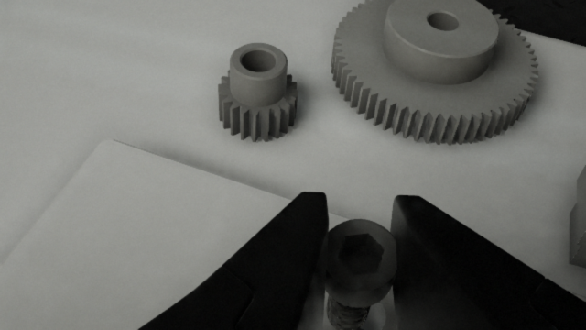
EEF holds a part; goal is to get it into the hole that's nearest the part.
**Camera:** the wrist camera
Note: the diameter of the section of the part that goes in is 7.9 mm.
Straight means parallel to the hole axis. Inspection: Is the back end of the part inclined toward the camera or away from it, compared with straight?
The back end is inclined 11° toward the camera.
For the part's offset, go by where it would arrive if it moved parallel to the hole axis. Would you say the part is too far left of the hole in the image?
Yes
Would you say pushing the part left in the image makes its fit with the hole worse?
Yes
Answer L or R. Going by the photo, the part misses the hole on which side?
L
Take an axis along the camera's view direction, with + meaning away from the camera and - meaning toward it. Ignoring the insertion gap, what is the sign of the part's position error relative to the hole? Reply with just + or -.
-
